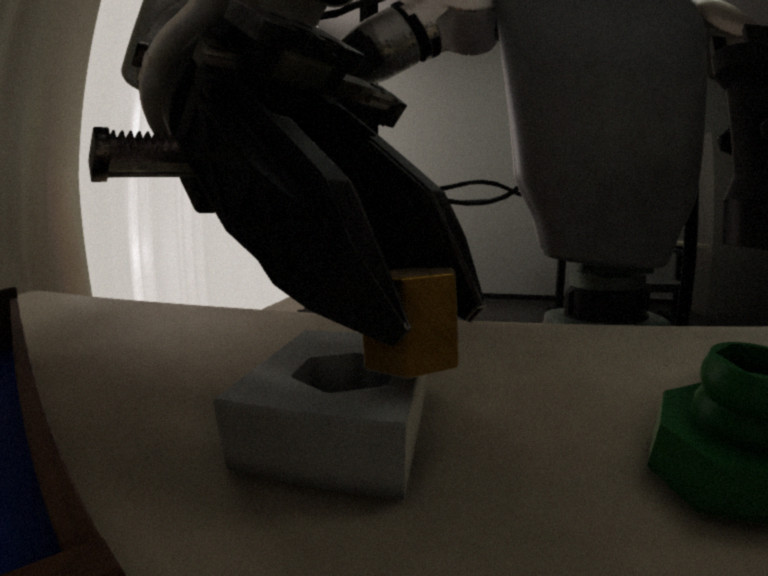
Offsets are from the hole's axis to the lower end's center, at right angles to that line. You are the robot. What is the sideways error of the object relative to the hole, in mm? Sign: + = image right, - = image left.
+15.7 mm
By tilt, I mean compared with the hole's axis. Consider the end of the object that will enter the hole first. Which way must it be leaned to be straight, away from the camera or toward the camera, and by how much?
Away from the camera, 3°
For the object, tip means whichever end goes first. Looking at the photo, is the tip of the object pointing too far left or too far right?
It's pointing too far right.
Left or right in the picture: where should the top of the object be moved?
Right
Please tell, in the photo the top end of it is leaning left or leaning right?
left
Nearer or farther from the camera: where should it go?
farther
